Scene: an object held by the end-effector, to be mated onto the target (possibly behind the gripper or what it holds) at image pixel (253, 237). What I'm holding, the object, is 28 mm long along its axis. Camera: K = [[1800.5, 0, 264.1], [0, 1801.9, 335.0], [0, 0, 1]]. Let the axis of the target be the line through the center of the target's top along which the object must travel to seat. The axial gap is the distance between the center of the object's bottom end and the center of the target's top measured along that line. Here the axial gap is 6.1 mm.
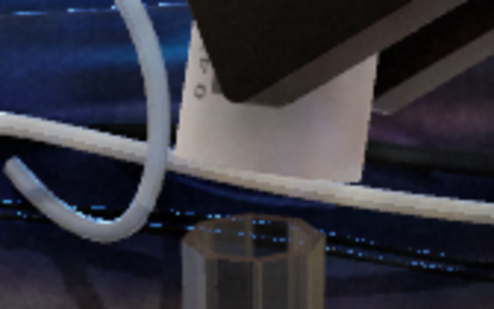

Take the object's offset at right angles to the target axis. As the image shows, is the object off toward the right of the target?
Yes
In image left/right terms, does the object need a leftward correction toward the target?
Yes
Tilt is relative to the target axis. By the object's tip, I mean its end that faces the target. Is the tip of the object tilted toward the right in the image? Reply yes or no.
no
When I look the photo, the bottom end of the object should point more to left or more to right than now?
right
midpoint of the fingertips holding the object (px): x=270, y=6
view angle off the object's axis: 86°
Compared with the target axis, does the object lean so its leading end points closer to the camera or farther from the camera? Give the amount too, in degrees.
closer, 15°
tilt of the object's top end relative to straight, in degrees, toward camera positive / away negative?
-15°
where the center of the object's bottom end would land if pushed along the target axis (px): x=267, y=228
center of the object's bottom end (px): x=267, y=168
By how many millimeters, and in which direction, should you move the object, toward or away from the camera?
2 mm toward the camera
